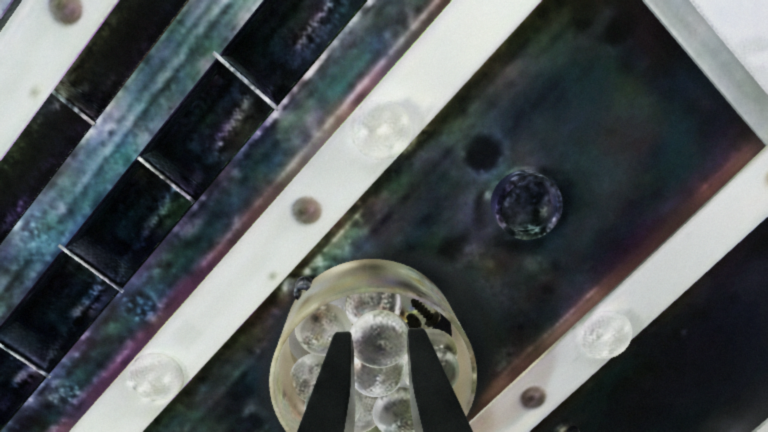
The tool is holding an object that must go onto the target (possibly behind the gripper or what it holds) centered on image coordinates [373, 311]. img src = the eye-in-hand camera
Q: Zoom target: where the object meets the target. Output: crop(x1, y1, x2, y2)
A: crop(310, 270, 430, 390)
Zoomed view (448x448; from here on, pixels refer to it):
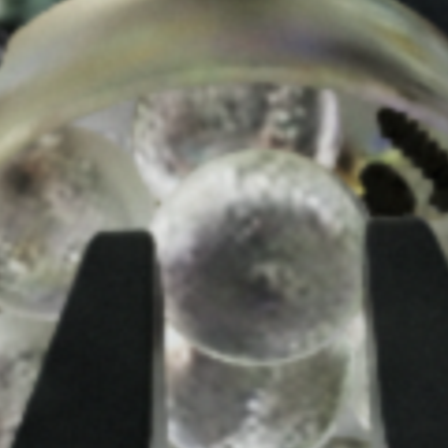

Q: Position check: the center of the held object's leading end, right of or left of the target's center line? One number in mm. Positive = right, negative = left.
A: 1.1

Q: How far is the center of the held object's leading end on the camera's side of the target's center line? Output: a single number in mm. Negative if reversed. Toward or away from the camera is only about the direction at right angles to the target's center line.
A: -1.9

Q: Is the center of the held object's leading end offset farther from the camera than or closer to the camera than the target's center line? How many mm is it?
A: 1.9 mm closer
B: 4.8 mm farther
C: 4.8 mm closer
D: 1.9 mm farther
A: D

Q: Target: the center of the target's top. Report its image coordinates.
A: (237, 155)

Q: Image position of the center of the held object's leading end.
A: (260, 251)

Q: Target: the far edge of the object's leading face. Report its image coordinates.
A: (269, 353)

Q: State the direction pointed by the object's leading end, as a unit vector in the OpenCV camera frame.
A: [-0.04, -0.28, 0.96]

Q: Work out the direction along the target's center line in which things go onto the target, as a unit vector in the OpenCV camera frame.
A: [-0.05, -0.29, 0.95]

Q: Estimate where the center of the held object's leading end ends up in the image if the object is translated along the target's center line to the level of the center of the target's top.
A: (254, 177)
